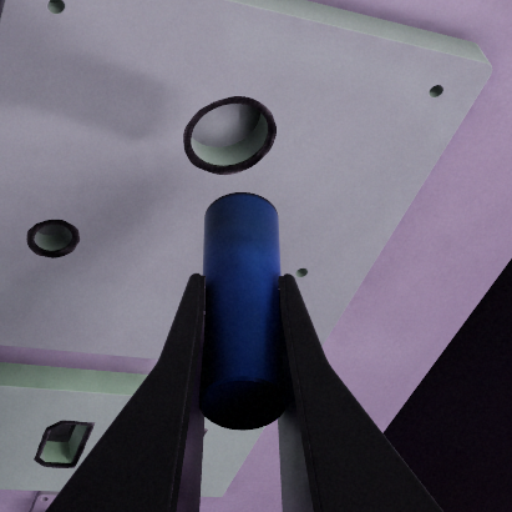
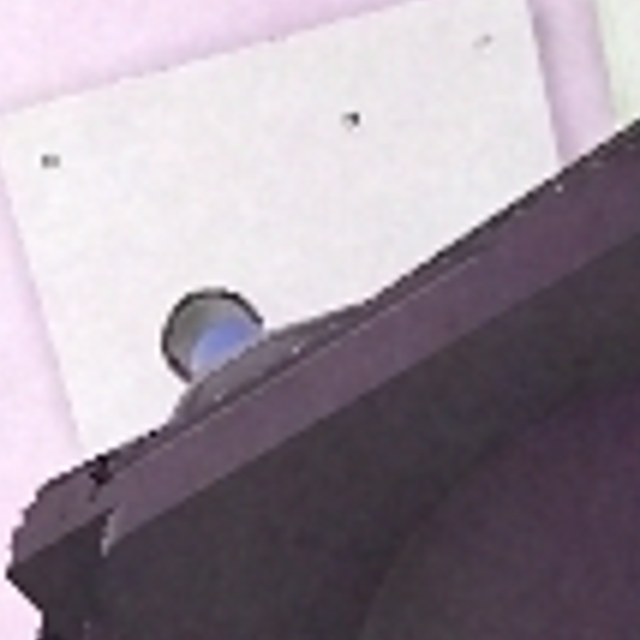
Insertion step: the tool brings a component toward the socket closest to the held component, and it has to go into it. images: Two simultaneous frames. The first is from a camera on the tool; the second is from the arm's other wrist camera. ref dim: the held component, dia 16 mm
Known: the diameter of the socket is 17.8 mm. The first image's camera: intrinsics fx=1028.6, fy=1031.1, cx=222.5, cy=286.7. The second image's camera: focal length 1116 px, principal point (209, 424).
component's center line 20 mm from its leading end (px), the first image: (241, 286)
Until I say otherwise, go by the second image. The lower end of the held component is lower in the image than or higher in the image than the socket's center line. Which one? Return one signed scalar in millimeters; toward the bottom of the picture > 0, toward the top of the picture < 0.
0
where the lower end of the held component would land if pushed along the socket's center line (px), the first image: (218, 148)
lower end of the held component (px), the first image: (241, 218)
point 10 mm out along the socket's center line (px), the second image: (213, 347)
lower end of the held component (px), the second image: (234, 358)
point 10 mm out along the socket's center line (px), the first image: (239, 163)
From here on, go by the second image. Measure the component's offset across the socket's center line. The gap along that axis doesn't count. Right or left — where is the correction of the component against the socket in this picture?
Left
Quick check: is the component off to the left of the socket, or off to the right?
It's off to the right.
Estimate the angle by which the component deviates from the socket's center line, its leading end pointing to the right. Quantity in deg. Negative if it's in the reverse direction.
-7.2
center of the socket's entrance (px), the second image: (212, 340)
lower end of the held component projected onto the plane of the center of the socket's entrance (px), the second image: (231, 342)
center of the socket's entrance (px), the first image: (229, 136)
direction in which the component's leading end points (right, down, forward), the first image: [0.01, -0.73, 0.69]
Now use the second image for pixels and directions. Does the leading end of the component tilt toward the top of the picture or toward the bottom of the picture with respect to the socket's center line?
up
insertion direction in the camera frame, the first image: [-0.20, -0.71, 0.68]
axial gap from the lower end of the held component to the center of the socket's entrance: 24 mm
